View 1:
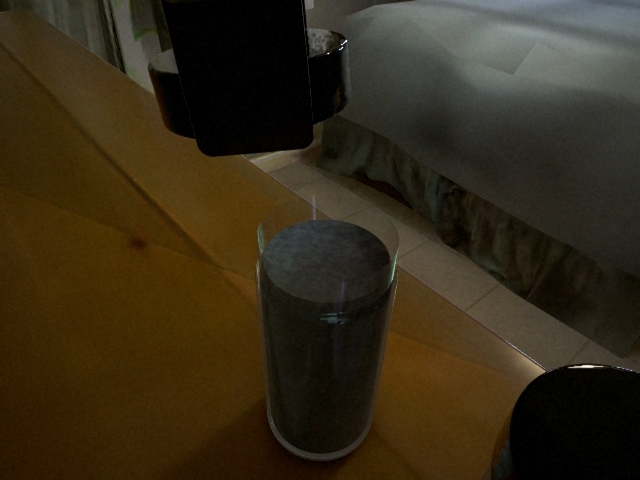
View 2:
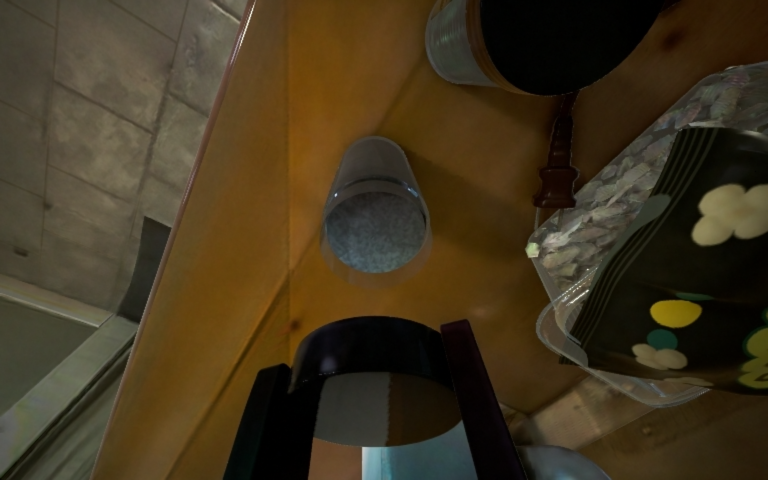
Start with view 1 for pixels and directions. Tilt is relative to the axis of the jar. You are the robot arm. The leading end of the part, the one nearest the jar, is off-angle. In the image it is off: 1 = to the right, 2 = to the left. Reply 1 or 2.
1
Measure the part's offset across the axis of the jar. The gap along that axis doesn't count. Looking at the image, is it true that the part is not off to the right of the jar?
Yes
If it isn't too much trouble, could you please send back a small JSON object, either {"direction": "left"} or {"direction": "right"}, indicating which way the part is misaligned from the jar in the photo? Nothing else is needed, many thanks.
{"direction": "left"}
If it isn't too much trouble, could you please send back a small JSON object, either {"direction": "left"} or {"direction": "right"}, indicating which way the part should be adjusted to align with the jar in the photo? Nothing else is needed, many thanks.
{"direction": "right"}
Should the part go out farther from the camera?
No
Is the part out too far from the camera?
Yes
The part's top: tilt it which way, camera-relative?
Toward the camera.
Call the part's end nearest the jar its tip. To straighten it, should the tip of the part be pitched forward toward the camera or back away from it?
The tip should be pitched back away from the camera.
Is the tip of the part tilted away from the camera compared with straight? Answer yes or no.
no
